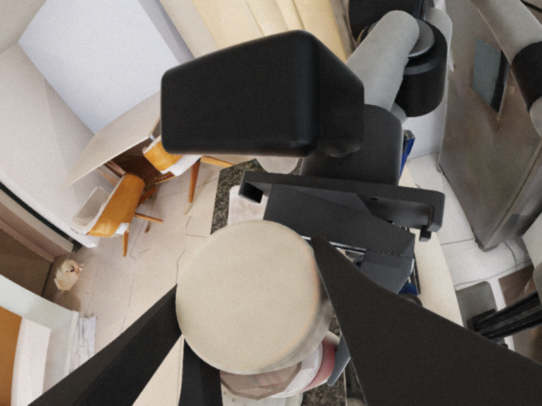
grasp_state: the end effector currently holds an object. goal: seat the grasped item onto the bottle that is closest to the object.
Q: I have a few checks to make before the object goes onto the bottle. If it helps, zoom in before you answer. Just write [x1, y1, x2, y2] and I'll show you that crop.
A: [120, 76, 450, 406]
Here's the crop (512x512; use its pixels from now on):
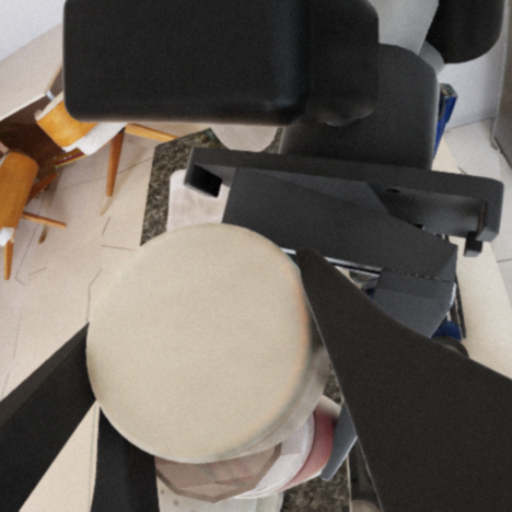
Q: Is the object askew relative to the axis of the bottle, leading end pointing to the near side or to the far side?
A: Far side
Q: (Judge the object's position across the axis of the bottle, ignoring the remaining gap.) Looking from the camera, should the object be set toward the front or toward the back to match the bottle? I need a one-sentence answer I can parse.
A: It should be set toward the back.
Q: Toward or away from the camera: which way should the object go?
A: Away from the camera
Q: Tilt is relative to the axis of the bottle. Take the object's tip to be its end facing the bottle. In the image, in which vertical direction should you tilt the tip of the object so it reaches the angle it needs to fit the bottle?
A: Down
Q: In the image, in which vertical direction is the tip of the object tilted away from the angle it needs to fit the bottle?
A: Up
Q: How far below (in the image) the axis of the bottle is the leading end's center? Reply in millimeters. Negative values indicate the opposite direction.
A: -14.9
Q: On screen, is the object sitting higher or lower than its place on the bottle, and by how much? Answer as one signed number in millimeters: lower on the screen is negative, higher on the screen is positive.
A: +14.9 mm
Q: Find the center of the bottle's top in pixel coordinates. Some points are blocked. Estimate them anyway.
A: (204, 424)
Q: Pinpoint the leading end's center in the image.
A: (230, 358)
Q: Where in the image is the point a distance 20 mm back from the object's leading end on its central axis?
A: (190, 337)
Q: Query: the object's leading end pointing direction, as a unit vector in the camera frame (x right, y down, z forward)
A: [0.31, 0.53, 0.79]
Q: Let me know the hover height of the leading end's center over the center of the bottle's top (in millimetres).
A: 4.3 mm
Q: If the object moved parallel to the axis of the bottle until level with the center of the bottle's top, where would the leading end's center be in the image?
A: (238, 363)
